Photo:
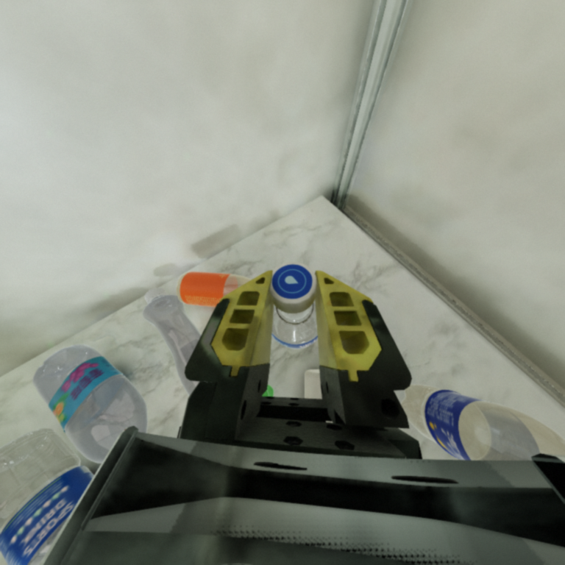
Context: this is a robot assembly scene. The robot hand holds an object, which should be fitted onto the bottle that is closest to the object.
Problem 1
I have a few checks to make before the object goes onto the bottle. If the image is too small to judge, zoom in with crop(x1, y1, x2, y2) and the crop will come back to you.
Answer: crop(260, 250, 360, 350)
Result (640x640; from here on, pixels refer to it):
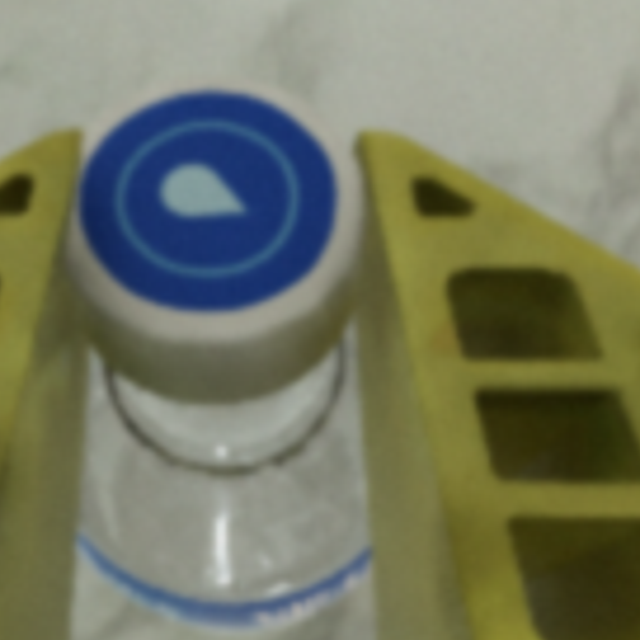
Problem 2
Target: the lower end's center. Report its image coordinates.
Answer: (212,269)
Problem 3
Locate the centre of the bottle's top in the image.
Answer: (220,320)
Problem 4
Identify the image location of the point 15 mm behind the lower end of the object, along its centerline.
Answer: (206,196)
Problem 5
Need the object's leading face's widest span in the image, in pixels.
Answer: 289 px
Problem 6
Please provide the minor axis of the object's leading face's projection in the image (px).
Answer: 256 px
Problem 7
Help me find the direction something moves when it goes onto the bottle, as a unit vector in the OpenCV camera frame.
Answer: [0.09, 0.39, 0.92]
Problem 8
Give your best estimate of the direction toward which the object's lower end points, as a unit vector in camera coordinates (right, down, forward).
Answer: [0.09, 0.51, 0.86]
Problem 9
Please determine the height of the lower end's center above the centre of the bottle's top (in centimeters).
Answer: 1.01 cm
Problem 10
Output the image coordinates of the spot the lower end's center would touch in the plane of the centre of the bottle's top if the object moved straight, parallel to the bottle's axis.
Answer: (215,297)
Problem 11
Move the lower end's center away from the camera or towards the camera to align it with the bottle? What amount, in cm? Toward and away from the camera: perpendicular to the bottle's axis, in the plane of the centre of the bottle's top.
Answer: towards, 0.27 cm
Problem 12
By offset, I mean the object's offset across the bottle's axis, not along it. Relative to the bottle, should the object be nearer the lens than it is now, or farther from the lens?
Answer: Nearer
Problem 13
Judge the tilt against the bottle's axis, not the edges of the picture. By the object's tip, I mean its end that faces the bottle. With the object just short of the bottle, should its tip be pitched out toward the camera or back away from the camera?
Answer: Back away from the camera
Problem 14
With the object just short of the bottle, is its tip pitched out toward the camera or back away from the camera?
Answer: Out toward the camera
